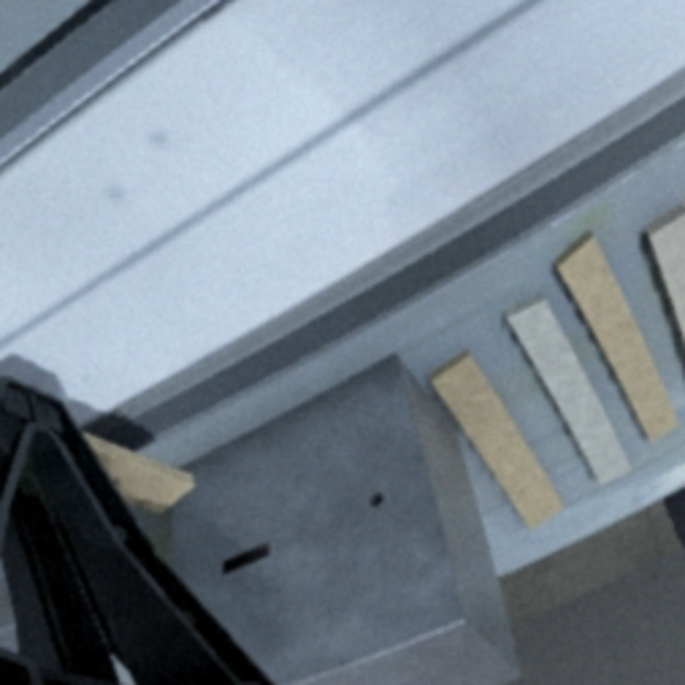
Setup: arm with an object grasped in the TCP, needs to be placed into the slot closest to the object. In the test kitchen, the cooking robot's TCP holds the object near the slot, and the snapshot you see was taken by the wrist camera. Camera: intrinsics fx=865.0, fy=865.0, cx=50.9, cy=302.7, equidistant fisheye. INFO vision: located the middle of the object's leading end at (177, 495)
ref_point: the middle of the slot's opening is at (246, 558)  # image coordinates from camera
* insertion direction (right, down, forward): [0.68, 0.59, 0.43]
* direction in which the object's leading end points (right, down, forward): [0.83, 0.38, 0.41]
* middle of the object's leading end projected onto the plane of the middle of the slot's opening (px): (270, 567)
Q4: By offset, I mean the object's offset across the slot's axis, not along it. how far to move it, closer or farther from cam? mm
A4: farther, 8 mm
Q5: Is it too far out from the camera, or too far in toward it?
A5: Too far in toward the camera, 8 mm.
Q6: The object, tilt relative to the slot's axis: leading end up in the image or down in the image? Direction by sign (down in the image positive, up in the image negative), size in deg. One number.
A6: -15
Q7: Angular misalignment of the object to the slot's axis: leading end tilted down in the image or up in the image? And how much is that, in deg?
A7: up, 15 degrees
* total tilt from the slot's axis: 15 degrees
